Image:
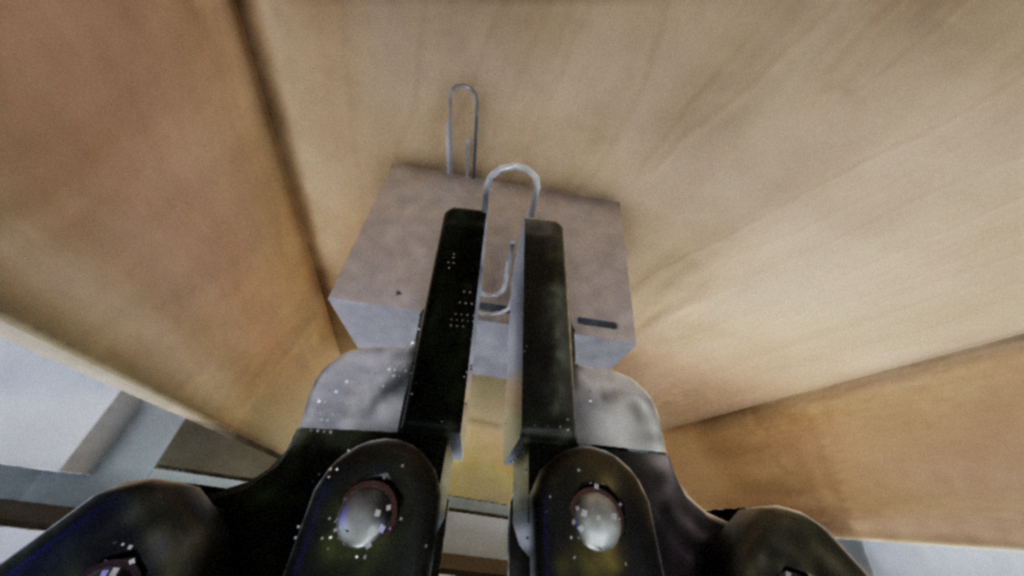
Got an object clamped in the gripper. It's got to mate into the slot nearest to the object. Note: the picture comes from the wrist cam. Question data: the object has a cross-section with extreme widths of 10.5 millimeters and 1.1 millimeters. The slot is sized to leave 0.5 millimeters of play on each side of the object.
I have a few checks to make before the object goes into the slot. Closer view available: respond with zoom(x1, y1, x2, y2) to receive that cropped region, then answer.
zoom(390, 210, 560, 380)
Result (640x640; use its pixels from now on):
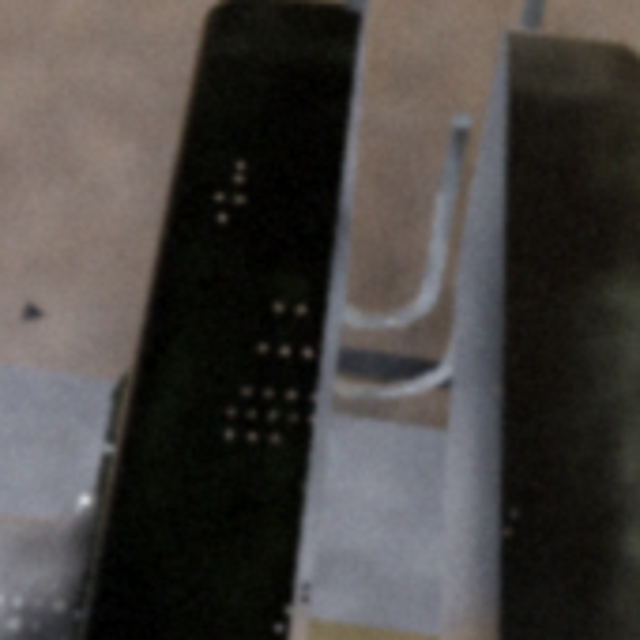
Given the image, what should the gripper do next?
Tilt the object's tail end 2 deg away from the camera, pivoting on its leading end. Roll it 12 deg clockwise, as seen from its tail end. Move the object 1.9 mm right and 3.6 mm away from the camera. Then slide it straight in.
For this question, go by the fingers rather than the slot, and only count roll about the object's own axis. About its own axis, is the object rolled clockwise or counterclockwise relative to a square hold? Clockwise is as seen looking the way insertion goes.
counterclockwise
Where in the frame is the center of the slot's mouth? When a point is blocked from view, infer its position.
(411, 370)
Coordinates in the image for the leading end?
(380, 395)
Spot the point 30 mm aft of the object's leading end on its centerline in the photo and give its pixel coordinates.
(415, 133)
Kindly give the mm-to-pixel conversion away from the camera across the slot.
11.6
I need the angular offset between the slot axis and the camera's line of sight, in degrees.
31 deg
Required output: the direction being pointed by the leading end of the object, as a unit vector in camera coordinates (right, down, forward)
[-0.11, 0.52, 0.85]
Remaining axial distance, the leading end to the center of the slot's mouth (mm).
1.8 mm
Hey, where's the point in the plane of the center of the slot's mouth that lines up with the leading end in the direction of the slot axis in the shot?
(378, 407)
